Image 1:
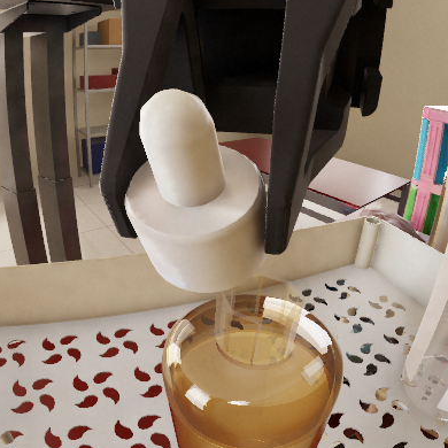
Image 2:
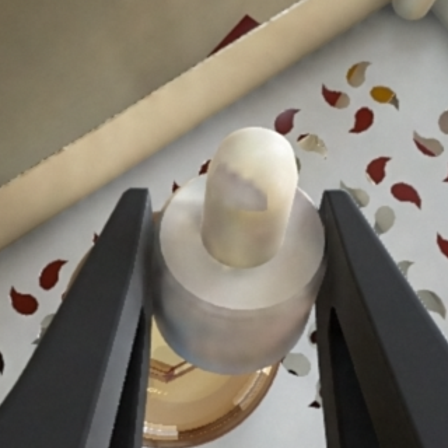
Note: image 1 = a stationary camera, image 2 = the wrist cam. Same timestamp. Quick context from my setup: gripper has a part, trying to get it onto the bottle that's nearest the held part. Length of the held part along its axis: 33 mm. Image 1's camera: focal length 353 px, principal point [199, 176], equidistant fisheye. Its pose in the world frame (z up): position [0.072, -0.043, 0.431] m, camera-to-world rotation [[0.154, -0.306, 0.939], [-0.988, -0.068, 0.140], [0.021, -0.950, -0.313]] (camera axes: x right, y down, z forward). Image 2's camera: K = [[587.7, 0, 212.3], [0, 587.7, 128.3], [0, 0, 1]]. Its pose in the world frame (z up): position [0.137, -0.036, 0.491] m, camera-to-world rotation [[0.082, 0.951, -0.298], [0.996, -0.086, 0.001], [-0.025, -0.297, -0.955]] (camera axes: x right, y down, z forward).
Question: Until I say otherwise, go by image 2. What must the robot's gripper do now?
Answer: Swing the part's tail end 25° toward the bottom of the picture, pivoting on its leading end. Move the part 12 mm to the left and 4 mm toward the bottom of the picture. Then slide it straight on.
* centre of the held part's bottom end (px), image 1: [208, 239]
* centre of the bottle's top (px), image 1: [260, 295]
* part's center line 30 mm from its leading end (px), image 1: [190, 109]
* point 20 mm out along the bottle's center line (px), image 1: [270, 216]
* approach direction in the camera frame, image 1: [-0.02, 0.95, 0.31]
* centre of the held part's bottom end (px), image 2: [230, 293]
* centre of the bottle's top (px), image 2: [164, 321]
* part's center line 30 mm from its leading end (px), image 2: [237, 173]
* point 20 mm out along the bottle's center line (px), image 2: [150, 323]
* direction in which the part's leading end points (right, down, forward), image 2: [0.00, 0.67, 0.74]
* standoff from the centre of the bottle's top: 15 mm
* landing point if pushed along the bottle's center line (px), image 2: [230, 296]
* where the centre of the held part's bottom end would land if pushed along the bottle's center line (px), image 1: [206, 299]
